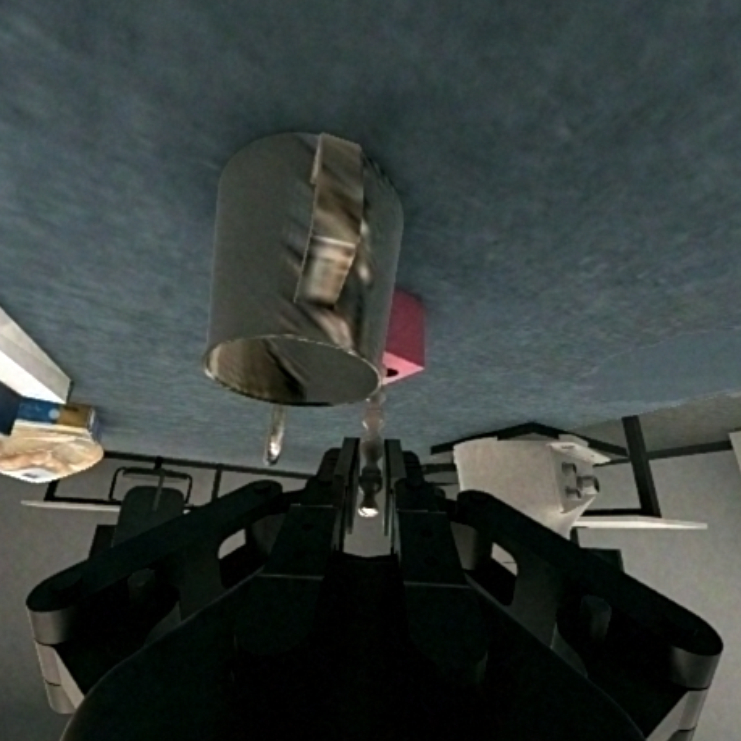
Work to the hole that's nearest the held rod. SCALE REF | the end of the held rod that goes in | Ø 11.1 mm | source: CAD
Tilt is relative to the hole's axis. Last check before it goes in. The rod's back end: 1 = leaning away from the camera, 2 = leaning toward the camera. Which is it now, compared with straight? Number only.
2
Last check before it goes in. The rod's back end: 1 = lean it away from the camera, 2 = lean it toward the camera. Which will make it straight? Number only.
1
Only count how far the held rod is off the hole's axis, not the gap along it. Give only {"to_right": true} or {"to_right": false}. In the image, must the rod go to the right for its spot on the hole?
{"to_right": true}
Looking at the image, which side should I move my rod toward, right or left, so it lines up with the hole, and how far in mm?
Right, 5.8 mm
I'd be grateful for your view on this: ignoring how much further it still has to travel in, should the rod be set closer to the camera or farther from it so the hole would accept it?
farther
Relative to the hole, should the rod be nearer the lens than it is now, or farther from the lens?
Farther
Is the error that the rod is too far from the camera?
No
